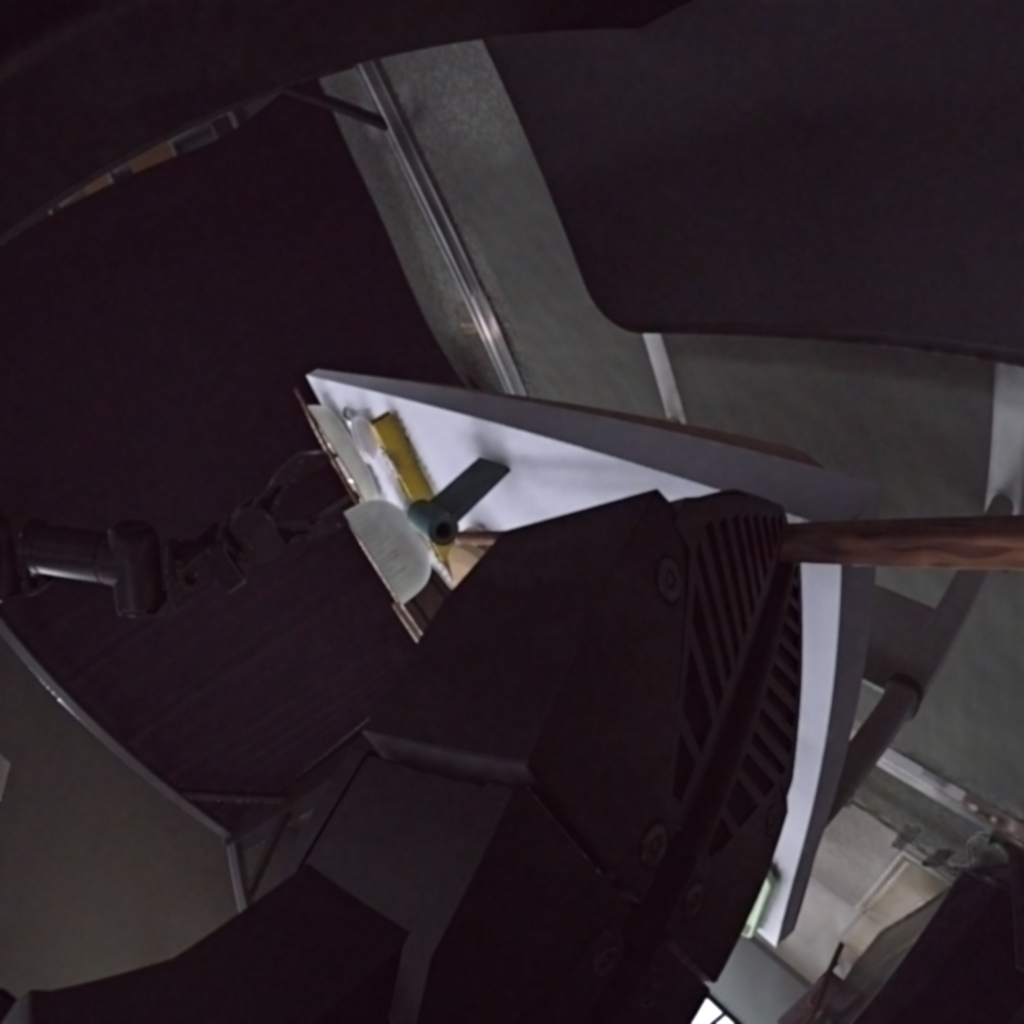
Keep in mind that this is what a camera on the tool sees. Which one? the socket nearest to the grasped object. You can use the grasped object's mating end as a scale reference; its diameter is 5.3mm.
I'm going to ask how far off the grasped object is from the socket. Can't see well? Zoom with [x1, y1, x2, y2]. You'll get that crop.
[400, 500, 500, 600]
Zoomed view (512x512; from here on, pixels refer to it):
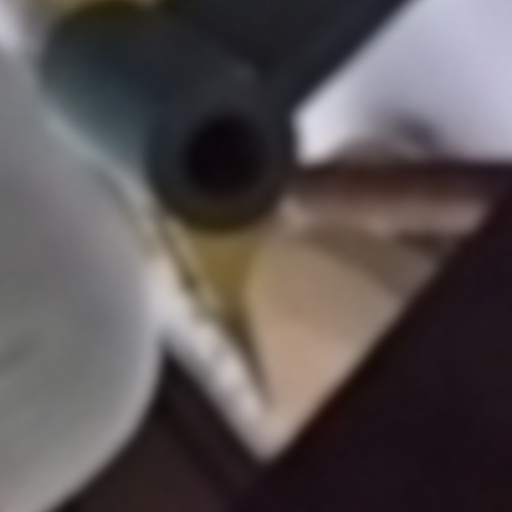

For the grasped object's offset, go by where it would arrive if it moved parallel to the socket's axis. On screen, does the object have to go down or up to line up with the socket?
Up

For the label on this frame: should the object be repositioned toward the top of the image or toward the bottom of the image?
Top

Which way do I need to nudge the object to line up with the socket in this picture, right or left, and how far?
Left, 4.2 mm

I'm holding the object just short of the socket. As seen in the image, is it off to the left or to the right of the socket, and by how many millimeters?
To the right, 4.2 mm

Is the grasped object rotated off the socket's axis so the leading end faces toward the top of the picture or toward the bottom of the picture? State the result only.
down

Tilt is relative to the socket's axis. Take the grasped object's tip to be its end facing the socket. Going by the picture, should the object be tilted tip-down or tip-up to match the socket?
tip-up
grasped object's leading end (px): (310, 189)
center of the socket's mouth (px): (224, 156)
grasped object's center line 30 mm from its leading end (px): (473, 193)
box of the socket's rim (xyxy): [180, 110, 268, 201]
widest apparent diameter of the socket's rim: 94 px
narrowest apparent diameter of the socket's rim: 84 px
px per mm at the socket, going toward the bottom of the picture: 11.3
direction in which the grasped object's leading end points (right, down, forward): [-0.48, 0.03, 0.88]
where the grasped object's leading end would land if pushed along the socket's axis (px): (271, 160)
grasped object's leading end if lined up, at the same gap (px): (262, 184)
